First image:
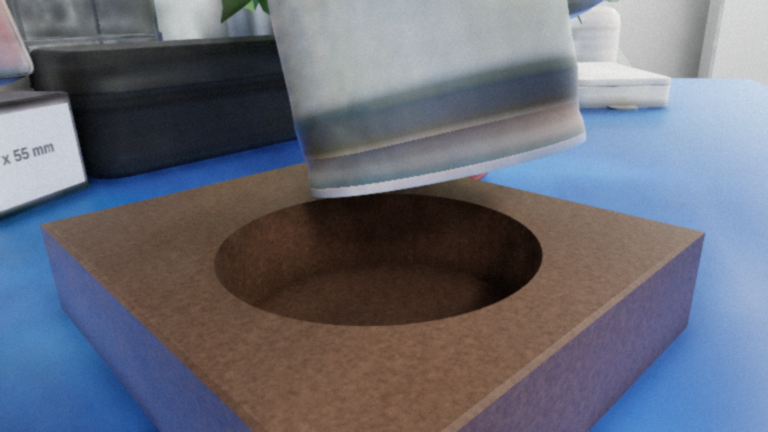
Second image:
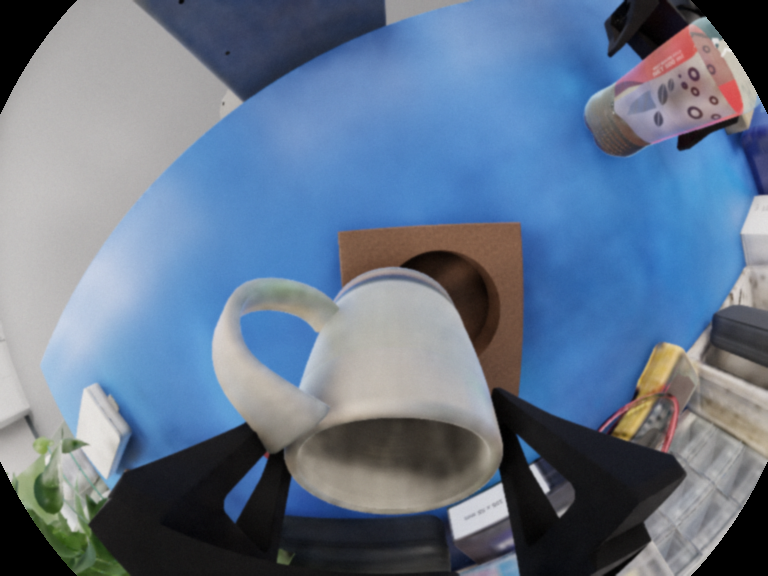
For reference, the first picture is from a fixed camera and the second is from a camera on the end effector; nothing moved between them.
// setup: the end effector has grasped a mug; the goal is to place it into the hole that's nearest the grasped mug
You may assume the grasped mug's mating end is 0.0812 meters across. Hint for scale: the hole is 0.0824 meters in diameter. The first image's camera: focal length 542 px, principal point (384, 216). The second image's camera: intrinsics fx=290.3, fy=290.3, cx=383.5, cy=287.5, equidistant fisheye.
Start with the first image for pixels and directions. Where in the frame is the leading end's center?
(443, 164)

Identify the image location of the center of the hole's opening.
(378, 241)

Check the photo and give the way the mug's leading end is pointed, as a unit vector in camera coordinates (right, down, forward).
[0.21, 0.96, 0.16]

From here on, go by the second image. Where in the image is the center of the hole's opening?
(441, 313)

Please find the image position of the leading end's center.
(392, 330)

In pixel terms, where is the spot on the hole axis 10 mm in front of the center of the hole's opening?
(444, 316)

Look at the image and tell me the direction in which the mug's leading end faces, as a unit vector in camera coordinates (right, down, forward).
[0.01, -0.36, 0.93]

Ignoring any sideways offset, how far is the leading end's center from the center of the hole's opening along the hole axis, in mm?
13.3 mm

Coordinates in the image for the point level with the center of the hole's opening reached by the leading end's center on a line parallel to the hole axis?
(392, 325)

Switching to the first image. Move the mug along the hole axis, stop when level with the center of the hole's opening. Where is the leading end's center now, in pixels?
(443, 206)

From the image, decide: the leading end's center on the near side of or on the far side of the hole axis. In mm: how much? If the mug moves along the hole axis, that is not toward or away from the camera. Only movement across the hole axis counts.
27.2 mm to the far side

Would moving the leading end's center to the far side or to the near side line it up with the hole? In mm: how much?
27.2 mm to the near side

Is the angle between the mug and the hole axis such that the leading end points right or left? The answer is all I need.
Right

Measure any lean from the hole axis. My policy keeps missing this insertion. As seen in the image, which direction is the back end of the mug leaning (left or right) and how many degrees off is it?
Left, 11 degrees

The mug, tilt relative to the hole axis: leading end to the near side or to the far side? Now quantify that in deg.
10° to the near side

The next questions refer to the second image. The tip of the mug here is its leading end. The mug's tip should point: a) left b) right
b
